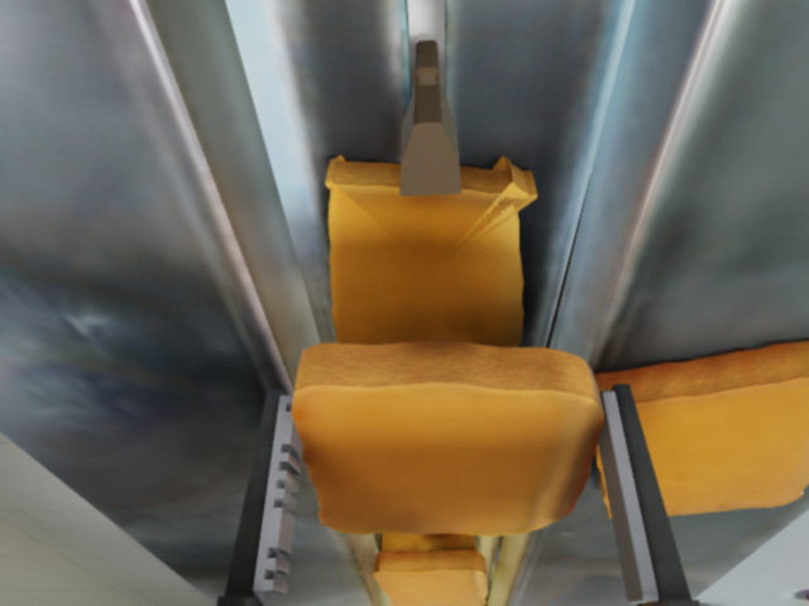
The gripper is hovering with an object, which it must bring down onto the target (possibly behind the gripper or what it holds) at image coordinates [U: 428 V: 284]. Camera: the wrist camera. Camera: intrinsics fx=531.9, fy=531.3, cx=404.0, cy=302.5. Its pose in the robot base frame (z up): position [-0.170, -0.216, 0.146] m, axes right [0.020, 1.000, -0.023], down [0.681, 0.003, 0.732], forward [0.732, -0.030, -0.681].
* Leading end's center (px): (444, 435)
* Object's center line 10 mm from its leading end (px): (446, 467)
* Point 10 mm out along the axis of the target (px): (428, 307)
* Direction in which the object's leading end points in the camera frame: [0.02, -0.74, 0.67]
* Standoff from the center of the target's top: 41 mm
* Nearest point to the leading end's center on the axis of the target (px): (429, 394)
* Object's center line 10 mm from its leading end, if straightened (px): (446, 467)
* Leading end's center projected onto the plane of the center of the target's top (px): (441, 328)

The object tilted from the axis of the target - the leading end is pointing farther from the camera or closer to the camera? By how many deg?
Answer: 1° closer

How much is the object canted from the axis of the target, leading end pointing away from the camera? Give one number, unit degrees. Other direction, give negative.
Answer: -1

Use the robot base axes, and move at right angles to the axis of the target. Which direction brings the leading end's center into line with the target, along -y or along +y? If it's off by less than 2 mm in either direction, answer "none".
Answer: -y

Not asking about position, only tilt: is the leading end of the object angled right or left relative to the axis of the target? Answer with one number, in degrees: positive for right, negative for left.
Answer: 0

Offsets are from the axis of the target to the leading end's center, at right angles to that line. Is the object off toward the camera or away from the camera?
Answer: away from the camera

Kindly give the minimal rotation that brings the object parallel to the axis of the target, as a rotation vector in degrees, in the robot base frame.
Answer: [0, -1, 0]

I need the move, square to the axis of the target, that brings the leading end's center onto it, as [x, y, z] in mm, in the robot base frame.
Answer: [-21.8, -4.8, 0.0]

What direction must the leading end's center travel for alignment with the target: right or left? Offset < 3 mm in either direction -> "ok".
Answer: Left
